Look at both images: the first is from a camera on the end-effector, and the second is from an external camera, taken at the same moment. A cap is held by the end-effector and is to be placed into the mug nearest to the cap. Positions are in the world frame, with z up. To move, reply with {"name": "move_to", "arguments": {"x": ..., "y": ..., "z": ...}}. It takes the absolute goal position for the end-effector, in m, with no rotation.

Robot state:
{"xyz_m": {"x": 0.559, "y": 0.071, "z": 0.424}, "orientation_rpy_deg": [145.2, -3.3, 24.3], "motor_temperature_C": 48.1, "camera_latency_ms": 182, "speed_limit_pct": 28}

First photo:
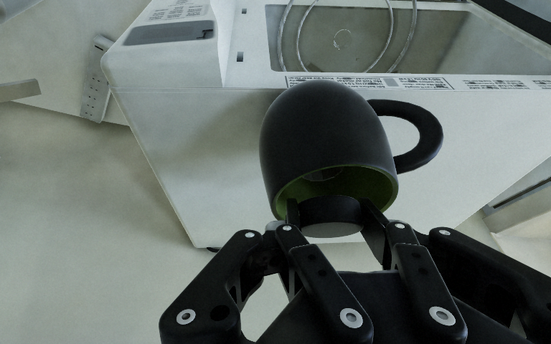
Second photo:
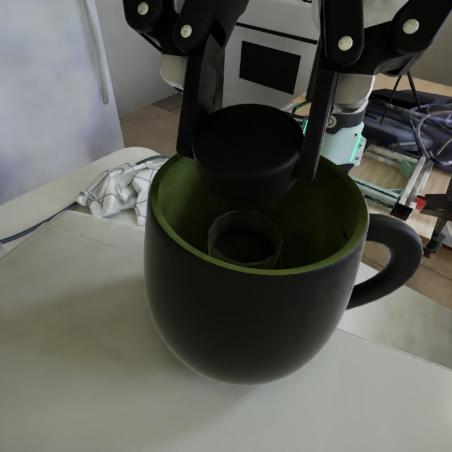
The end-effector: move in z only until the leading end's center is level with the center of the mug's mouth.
{"name": "move_to", "arguments": {"x": 0.559, "y": 0.071, "z": 0.419}}
